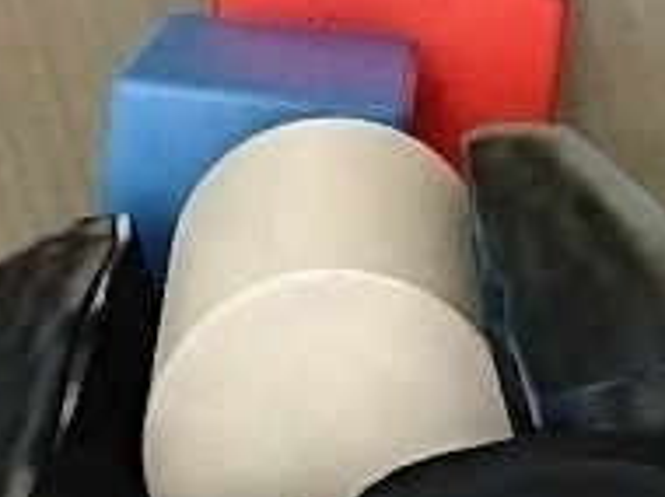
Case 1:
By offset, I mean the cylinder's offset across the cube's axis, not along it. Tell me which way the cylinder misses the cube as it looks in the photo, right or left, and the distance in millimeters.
Right, 8.1 millimeters

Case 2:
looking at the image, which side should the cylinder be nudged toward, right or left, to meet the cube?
left

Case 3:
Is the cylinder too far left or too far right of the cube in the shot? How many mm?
Right, 8.1 mm

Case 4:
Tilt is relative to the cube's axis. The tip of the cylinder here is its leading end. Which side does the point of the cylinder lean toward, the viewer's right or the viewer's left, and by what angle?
The viewer's left, 7°

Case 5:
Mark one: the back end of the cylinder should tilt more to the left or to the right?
left

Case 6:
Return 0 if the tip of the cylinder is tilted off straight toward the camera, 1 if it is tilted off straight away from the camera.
0
